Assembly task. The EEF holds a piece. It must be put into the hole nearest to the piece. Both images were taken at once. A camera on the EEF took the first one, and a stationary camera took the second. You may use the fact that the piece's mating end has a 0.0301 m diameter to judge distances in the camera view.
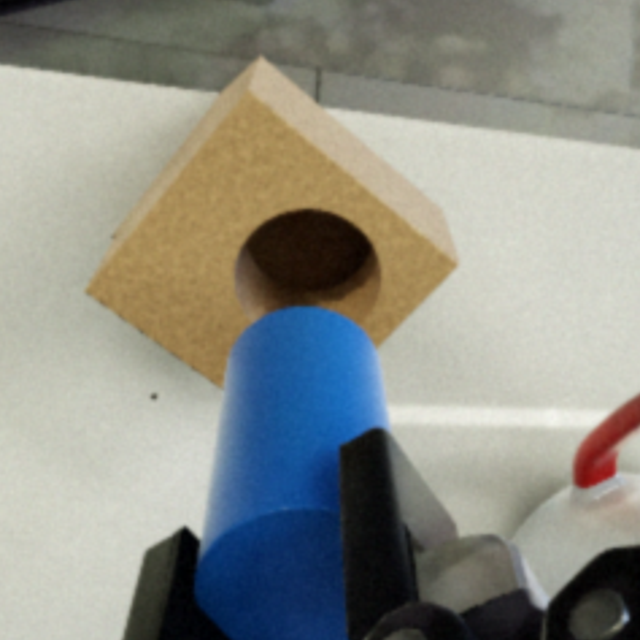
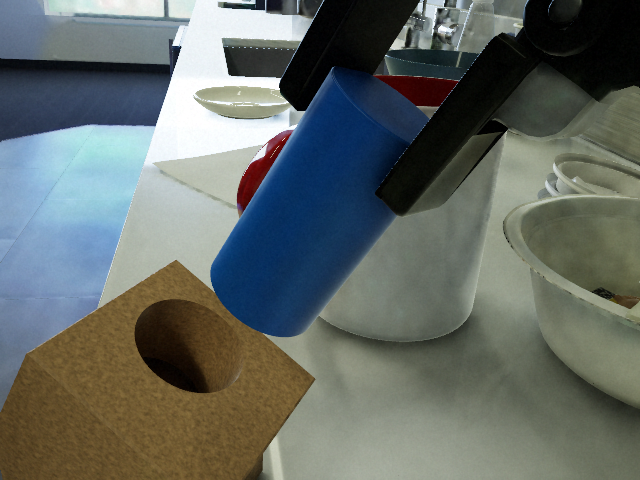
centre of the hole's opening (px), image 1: [307, 279]
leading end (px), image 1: [303, 376]
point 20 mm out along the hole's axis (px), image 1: [305, 322]
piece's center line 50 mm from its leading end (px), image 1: [302, 556]
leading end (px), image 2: [263, 292]
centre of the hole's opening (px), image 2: [191, 343]
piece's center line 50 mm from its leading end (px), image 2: [372, 140]
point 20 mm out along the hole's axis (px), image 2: [223, 296]
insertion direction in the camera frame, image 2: [-0.51, 0.69, 0.51]
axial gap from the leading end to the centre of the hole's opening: 25.1 mm
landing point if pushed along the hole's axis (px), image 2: [221, 349]
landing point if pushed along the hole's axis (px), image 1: [306, 317]

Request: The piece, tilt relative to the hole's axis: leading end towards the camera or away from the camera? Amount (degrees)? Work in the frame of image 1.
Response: 0°

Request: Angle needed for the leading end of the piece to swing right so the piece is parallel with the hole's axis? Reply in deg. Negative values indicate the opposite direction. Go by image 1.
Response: 1

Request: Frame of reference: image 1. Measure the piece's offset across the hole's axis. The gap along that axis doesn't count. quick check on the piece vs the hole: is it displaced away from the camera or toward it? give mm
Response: away from the camera, 8.9 mm

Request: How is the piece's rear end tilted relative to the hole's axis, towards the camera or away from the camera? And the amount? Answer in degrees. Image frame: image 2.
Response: away, 1°

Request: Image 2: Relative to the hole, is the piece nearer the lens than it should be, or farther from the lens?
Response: Farther

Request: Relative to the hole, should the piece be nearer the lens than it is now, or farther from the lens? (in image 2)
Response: Nearer
